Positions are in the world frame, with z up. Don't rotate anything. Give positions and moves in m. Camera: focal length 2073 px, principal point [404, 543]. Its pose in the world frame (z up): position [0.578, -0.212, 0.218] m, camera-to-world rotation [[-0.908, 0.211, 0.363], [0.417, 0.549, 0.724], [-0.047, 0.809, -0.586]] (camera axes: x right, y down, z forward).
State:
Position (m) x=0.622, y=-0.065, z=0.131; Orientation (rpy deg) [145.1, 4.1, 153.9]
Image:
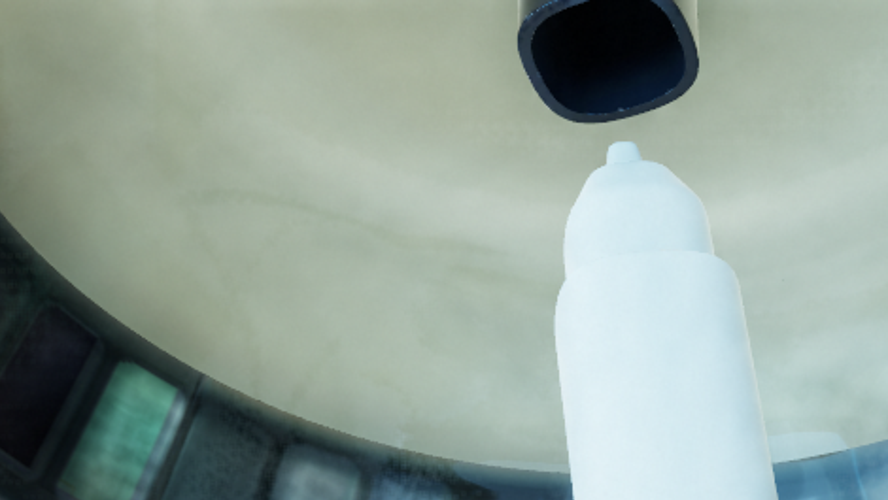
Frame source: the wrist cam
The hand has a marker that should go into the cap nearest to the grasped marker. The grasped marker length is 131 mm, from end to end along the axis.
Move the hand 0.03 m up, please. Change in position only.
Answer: x=0.000, y=0.000, z=0.030

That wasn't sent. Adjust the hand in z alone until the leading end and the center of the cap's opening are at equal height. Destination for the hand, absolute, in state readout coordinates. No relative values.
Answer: x=0.622, y=-0.065, z=0.126
